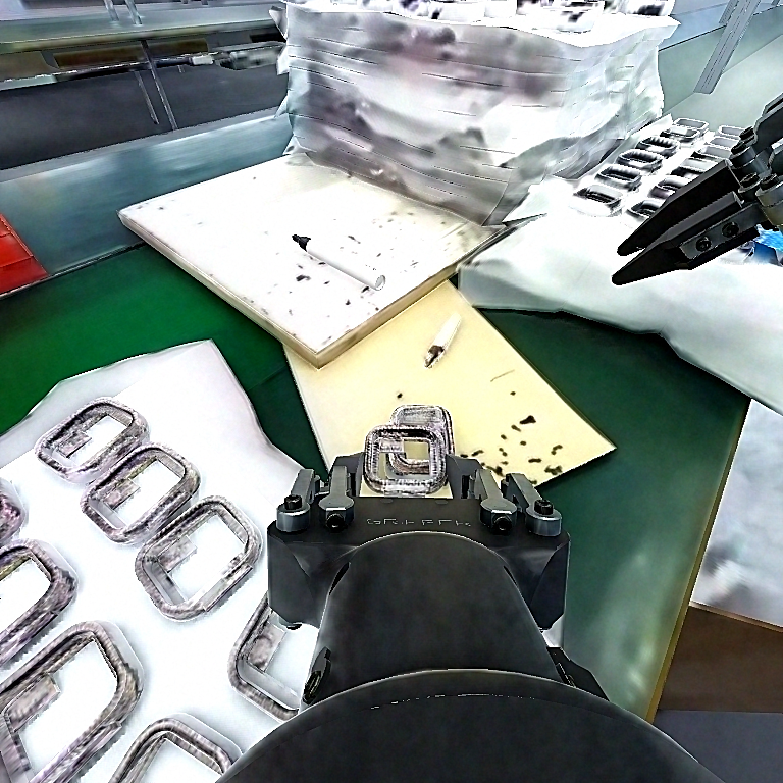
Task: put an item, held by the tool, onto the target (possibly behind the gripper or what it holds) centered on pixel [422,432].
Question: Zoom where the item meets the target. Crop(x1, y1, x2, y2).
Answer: crop(260, 380, 510, 630)
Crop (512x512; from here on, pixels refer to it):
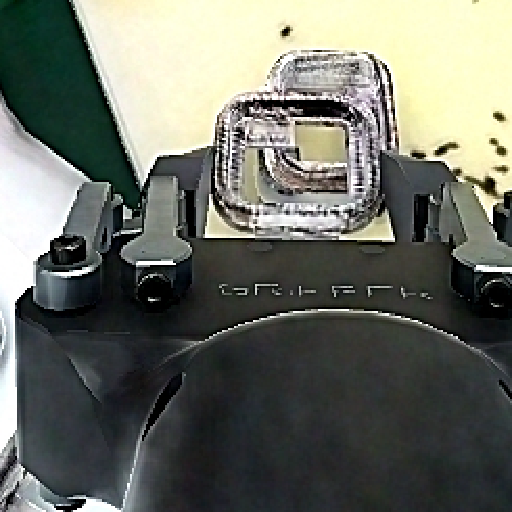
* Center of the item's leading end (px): (295, 168)
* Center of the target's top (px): (332, 107)
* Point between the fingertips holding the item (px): (295, 157)
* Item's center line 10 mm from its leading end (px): (297, 152)
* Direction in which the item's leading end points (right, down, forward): [-0.02, 0.63, 0.78]
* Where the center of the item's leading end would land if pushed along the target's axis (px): (295, 170)
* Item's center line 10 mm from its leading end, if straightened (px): (297, 151)
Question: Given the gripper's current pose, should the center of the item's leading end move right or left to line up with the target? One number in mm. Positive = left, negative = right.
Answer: -9
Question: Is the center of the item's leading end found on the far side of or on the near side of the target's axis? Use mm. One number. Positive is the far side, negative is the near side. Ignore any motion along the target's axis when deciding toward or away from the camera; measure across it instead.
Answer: -25
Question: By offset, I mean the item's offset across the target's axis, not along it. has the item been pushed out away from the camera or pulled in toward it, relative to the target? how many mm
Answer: pulled in toward the camera, 25 mm
